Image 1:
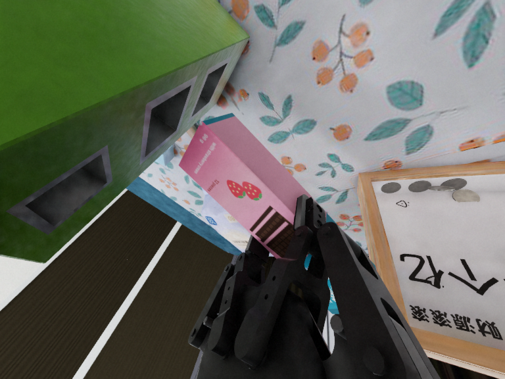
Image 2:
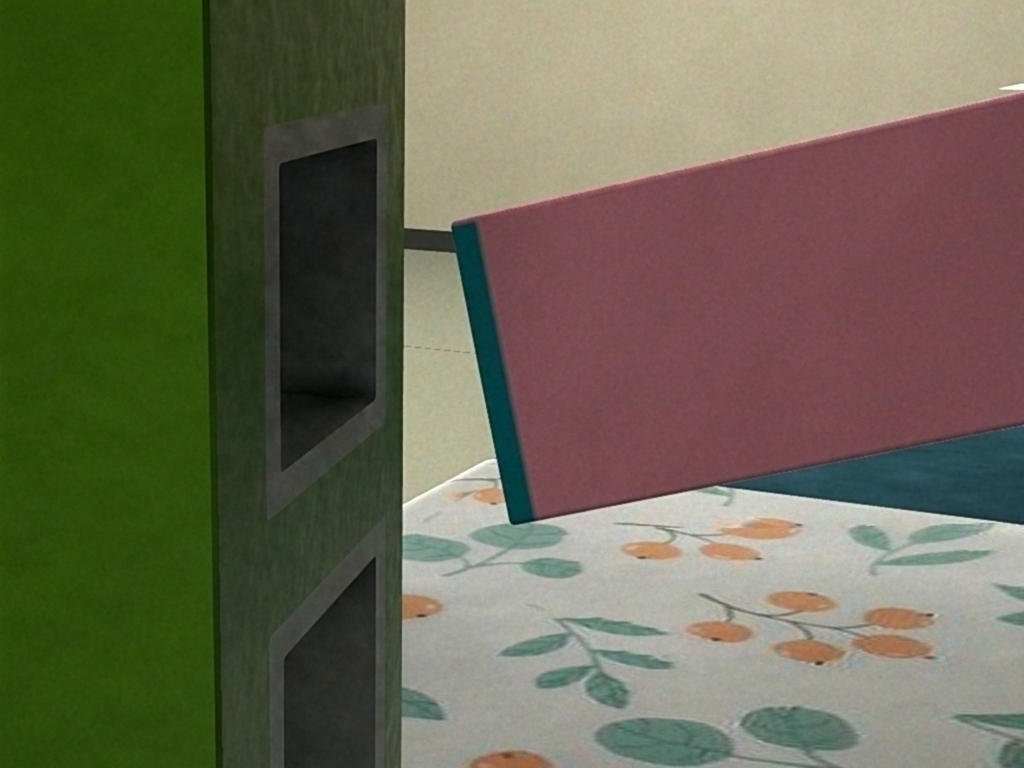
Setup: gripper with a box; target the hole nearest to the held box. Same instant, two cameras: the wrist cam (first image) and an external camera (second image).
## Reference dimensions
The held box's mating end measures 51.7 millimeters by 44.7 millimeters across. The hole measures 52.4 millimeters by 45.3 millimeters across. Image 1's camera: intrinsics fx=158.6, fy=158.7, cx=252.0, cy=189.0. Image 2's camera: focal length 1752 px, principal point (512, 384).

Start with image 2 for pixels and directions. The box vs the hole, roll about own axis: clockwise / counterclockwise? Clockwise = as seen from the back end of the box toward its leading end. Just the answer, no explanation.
Clockwise
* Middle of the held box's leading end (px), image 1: (204, 138)
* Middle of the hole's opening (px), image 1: (167, 122)
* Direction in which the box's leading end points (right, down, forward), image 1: [-0.70, -0.70, -0.11]
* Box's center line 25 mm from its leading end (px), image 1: (225, 158)

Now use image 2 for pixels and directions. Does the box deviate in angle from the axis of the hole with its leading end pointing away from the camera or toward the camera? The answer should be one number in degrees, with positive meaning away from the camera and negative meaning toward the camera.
0.5

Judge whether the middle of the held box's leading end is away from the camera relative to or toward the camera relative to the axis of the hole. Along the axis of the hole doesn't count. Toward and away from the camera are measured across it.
Away

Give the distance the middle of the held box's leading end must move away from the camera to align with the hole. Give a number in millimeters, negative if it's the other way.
-3
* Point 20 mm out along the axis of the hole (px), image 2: (456, 299)
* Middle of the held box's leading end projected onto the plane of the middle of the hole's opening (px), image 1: (175, 115)
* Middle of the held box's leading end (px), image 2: (509, 366)

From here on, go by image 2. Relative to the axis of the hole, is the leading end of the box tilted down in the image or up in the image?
Down
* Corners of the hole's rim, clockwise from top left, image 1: (151, 109), (191, 84), (176, 130), (144, 157)
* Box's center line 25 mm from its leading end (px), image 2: (665, 333)
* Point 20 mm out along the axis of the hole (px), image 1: (189, 138)
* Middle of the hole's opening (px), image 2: (332, 293)
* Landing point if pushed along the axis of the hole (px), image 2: (334, 356)

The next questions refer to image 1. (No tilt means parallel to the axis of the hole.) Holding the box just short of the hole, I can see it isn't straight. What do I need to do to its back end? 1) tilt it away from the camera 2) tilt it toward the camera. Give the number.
1

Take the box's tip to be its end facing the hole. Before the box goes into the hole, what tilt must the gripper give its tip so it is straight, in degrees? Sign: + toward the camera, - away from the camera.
+11.9°

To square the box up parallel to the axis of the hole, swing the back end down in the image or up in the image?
Up
